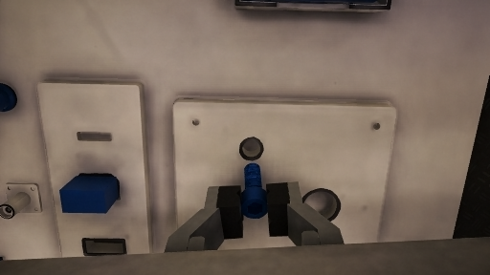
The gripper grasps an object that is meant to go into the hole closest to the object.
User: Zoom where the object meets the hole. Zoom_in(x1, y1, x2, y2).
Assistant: zoom_in(200, 120, 300, 220)
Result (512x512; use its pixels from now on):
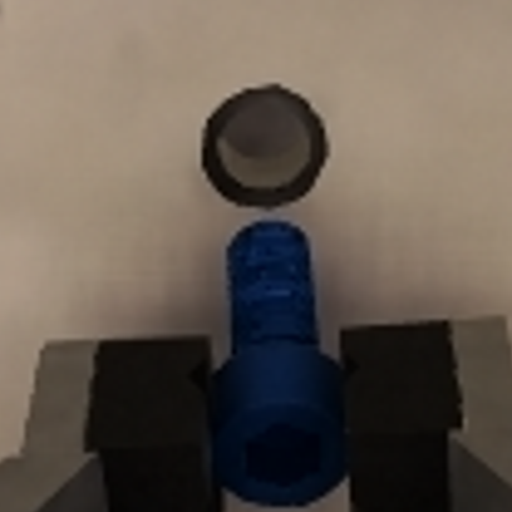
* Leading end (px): (268, 251)
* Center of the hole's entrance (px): (264, 148)
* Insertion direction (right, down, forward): [-0.01, -0.29, 0.96]
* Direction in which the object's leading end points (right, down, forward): [-0.02, -0.55, 0.83]
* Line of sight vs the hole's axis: 19 degrees
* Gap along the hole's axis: 3 mm
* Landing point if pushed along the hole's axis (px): (268, 241)
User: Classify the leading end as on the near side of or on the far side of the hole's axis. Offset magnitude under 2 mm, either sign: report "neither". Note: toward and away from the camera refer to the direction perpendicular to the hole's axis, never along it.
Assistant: Far side
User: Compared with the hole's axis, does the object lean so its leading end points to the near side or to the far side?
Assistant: Near side
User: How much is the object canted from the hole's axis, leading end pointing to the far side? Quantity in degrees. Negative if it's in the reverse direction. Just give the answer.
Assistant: -17
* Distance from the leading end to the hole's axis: 10 mm
